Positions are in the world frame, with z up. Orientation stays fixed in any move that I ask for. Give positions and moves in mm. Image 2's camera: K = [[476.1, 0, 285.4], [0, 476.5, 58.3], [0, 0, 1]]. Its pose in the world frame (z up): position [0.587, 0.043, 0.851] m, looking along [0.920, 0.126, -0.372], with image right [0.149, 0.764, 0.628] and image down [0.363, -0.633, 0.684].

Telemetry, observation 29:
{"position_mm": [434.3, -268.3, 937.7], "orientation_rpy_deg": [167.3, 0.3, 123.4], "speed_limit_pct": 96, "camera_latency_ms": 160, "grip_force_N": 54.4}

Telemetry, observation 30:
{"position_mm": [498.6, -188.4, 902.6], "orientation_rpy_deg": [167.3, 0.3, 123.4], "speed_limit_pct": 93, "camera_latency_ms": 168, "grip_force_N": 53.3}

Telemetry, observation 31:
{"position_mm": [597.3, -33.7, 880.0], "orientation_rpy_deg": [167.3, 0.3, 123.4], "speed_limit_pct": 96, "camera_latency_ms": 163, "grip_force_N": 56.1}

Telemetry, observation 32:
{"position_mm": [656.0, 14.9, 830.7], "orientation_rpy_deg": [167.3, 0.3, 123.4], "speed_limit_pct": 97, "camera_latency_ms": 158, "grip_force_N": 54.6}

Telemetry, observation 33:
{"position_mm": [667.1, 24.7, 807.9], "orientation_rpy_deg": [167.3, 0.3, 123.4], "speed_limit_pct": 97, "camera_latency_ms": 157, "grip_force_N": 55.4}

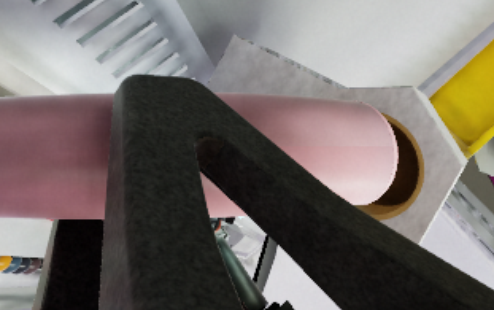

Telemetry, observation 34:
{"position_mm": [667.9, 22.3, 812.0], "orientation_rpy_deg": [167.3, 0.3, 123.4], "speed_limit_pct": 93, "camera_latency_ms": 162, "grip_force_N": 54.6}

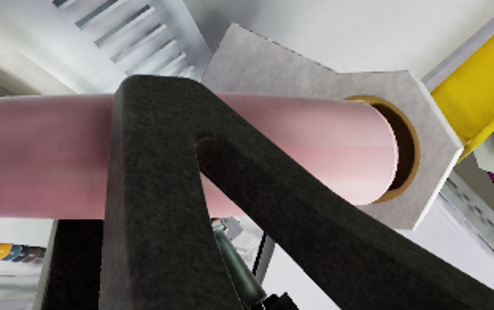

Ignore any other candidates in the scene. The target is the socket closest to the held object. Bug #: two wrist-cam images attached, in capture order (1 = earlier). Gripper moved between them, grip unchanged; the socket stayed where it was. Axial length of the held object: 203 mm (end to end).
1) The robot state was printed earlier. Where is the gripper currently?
[667.9, 22.3, 812.0]
